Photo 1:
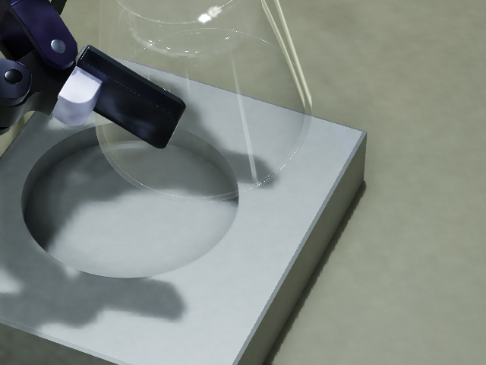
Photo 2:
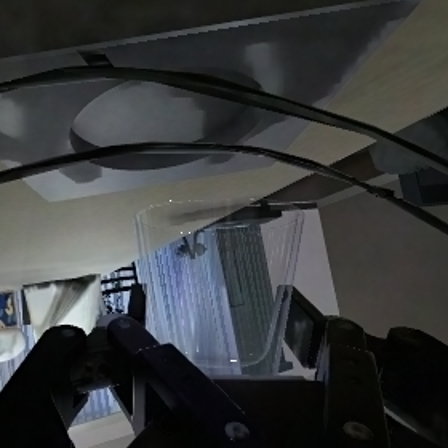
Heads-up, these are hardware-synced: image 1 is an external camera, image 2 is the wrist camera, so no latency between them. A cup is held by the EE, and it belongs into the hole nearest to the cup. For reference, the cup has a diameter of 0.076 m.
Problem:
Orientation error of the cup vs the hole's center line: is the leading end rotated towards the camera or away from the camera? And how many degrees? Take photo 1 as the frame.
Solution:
9.7° away
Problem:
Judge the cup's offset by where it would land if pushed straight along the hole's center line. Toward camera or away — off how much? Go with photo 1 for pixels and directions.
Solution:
6 mm away from the camera.
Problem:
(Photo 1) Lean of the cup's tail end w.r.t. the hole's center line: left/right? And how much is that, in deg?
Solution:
4.8° left
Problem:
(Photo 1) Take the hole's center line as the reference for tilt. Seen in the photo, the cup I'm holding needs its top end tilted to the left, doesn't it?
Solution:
No
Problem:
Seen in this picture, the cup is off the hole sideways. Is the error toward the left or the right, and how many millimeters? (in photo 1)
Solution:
Toward the right, 27 mm
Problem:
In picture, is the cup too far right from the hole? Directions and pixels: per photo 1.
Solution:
Yes
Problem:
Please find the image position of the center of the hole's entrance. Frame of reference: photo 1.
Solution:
[130, 196]
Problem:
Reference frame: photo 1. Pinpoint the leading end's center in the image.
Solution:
[203, 113]
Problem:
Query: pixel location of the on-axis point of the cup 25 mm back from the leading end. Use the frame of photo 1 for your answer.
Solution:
[197, 69]
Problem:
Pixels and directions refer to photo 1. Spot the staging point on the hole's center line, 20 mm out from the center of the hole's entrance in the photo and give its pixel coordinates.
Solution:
[128, 156]
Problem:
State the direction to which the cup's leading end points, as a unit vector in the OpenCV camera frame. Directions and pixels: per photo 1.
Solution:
[0.07, 0.57, 0.82]
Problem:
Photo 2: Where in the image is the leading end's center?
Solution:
[215, 219]
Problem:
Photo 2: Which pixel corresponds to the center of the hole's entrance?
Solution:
[167, 132]
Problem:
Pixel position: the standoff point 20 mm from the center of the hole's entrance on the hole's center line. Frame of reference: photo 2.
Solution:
[175, 179]
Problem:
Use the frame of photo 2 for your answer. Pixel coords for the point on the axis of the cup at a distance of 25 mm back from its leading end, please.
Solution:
[214, 272]
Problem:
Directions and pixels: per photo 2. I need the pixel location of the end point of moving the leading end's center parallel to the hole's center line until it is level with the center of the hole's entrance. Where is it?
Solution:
[202, 148]
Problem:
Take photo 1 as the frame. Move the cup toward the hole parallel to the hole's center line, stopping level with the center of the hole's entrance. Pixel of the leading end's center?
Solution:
[204, 182]
